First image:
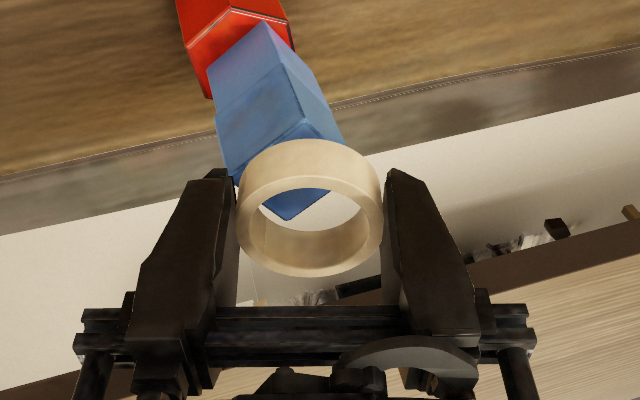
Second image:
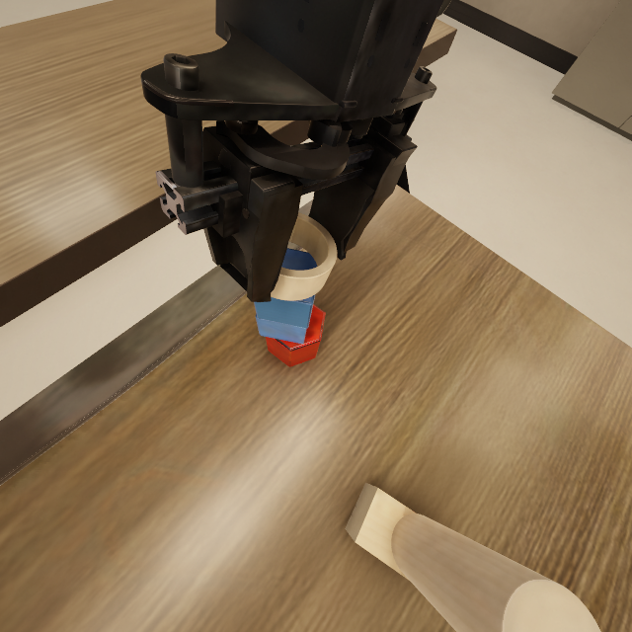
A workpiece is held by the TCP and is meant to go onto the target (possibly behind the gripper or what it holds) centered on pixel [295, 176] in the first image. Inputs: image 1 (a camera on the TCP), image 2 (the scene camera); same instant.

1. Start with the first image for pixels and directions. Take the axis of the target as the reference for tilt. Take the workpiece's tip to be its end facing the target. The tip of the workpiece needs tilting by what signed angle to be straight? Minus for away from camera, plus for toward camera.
+5°

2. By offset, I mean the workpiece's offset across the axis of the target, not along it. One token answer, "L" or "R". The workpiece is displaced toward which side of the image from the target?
R

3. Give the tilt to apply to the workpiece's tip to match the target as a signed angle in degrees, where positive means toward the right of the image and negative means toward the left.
-14°

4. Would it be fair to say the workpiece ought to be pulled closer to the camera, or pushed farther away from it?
pulled
